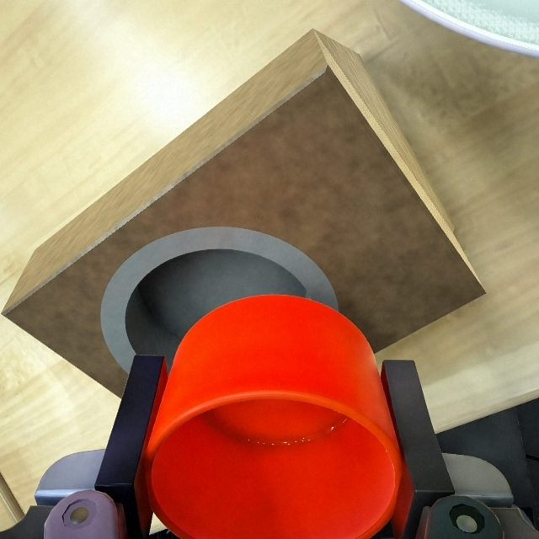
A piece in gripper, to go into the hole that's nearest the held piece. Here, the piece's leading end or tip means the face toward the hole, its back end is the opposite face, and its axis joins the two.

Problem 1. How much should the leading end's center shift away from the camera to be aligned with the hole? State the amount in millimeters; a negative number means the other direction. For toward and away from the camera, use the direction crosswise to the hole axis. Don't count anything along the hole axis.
+2.6

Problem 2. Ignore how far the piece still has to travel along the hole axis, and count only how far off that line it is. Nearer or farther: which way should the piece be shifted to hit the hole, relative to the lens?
Farther

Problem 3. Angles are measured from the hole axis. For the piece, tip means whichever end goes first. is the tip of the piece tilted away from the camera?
yes

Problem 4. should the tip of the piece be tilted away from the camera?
no

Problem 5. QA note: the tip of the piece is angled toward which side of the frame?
Right

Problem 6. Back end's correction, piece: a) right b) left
a
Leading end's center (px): (274, 371)
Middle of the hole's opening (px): (221, 327)
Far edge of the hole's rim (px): (223, 392)
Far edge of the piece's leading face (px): (272, 439)
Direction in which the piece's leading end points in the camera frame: [0.02, -0.52, 0.85]
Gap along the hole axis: 20.0 mm
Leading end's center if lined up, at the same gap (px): (218, 379)
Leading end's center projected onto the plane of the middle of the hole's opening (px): (271, 320)
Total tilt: 6 deg
